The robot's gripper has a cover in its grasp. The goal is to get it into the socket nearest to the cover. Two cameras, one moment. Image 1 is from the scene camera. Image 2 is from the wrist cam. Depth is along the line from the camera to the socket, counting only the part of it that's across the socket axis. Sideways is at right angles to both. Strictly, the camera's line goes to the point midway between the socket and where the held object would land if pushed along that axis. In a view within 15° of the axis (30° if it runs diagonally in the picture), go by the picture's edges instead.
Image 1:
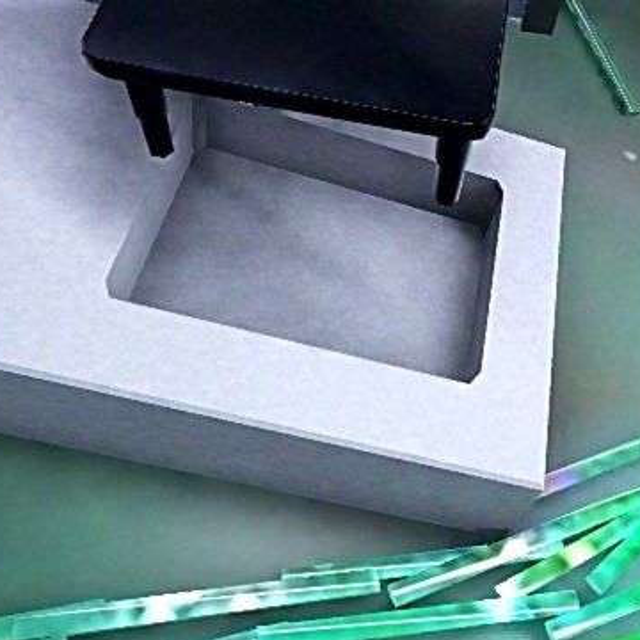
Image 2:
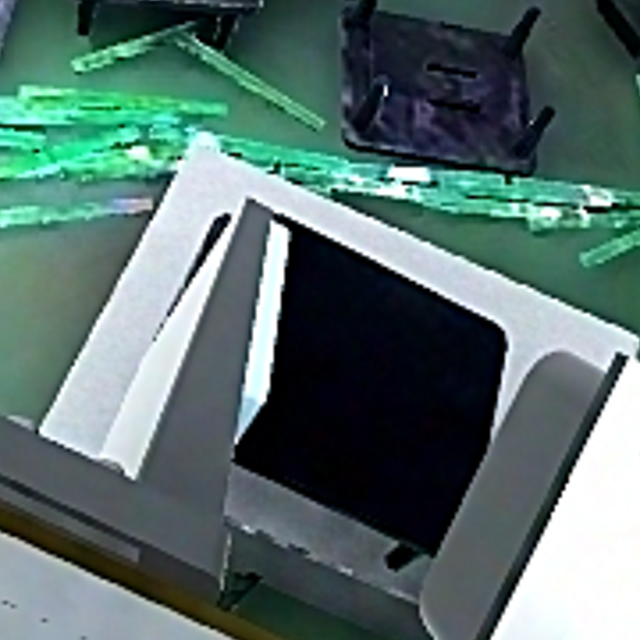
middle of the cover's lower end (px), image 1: (327, 96)
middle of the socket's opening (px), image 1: (329, 229)
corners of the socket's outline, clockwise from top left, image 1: (196, 88), (505, 181), (480, 388), (97, 294)
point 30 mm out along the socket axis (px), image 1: (365, 37)
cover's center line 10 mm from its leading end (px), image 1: (325, 33)
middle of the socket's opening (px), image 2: (303, 350)
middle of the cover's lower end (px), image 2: (312, 423)
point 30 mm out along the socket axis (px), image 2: (354, 259)
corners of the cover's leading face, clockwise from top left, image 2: (231, 286), (443, 393), (402, 575), (159, 459)
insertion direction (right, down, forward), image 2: [-0.31, 0.64, 0.71]
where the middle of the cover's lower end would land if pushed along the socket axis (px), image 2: (298, 445)
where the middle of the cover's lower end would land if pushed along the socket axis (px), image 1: (320, 142)
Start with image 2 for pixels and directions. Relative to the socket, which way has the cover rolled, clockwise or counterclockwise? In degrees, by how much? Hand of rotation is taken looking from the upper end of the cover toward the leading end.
1 degree counterclockwise
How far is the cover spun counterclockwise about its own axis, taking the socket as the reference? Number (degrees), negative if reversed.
1
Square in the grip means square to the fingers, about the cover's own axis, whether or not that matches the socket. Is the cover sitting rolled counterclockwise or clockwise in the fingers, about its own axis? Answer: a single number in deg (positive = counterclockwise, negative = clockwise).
-1
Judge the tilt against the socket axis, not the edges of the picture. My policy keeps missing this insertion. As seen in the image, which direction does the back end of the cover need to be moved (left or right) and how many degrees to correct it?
Left, 7 degrees
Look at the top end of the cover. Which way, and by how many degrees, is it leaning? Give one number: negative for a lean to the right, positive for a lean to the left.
-7°
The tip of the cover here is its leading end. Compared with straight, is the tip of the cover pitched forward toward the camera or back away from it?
The tip is pitched forward toward the camera.
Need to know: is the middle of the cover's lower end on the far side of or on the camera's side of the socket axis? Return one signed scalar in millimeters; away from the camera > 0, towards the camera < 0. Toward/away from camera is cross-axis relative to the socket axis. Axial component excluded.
-14.8
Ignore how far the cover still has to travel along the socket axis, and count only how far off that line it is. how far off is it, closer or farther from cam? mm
closer, 14.8 mm
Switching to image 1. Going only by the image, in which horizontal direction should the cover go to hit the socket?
Rightward
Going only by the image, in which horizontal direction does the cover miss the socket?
Leftward
